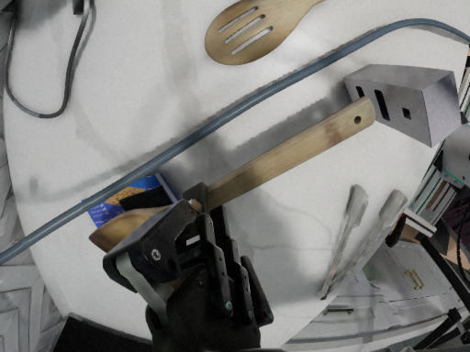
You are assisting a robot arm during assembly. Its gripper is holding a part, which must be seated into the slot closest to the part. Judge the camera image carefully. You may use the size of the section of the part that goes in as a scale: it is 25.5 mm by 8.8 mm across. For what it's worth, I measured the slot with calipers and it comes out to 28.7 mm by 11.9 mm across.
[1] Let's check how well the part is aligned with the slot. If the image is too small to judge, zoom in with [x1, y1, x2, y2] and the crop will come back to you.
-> [250, 40, 400, 190]
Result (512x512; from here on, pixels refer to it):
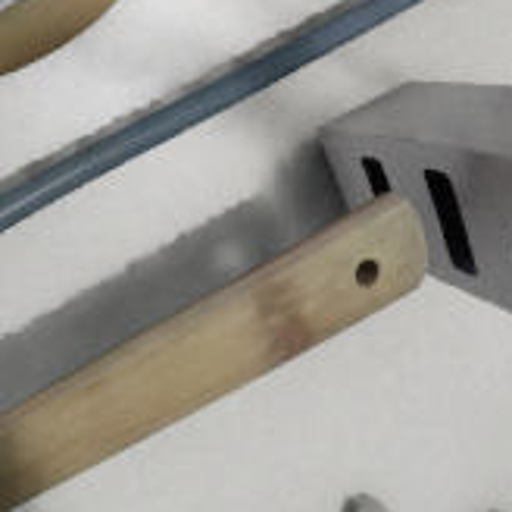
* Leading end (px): [417, 230]
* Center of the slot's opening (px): [451, 222]
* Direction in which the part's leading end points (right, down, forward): [0.86, -0.47, -0.21]
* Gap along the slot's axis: 11.5 mm
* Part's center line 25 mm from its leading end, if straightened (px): [338, 275]
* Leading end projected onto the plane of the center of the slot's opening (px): [450, 211]
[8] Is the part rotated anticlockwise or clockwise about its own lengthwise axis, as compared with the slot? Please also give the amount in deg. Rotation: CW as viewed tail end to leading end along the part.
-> 13° clockwise
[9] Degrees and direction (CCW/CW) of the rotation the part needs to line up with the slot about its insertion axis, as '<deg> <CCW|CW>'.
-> 13 CCW
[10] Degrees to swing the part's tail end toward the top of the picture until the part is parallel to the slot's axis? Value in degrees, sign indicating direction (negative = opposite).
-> 0
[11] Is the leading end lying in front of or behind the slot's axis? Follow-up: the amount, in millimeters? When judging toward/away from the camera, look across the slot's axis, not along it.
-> 2.8 mm in front
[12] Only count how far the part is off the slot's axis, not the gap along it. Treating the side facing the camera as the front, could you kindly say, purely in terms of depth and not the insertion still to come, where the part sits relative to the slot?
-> In front of it
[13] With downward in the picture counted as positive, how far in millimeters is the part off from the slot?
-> -2.4 mm
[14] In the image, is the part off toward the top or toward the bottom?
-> Top
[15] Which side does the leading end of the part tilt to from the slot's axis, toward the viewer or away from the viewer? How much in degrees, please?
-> 1° away
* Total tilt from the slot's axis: 1°
